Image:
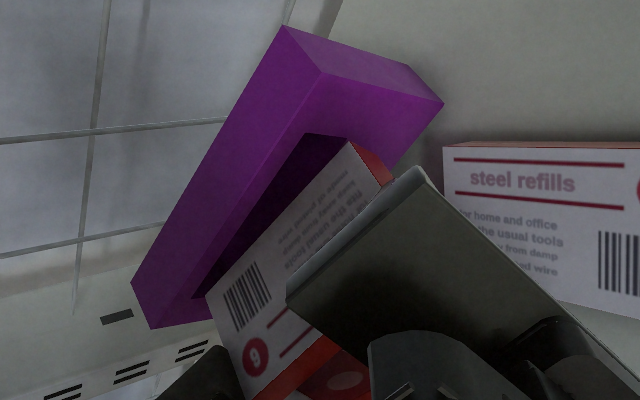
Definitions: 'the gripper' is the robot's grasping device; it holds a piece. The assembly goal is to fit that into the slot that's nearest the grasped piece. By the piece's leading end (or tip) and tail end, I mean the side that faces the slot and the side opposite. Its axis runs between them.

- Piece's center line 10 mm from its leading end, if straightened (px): (303, 254)
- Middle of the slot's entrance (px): (263, 224)
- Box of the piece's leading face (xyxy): [203, 139, 377, 300]
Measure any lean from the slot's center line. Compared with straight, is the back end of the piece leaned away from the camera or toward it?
Toward the camera
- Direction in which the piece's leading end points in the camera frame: [-0.41, -0.70, 0.58]
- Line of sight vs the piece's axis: 55.2 degrees
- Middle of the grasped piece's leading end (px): (286, 227)
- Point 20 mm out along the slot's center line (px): (296, 278)
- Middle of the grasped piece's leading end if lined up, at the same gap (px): (271, 236)
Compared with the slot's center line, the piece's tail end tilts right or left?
Left
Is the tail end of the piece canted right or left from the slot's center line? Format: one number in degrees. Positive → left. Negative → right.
4.2
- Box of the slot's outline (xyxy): [189, 132, 347, 299]
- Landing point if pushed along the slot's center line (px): (278, 215)
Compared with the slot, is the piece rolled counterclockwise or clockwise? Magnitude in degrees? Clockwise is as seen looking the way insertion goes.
10.3 degrees clockwise
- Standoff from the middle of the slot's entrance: 4.9 mm
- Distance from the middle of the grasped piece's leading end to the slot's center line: 5.1 mm
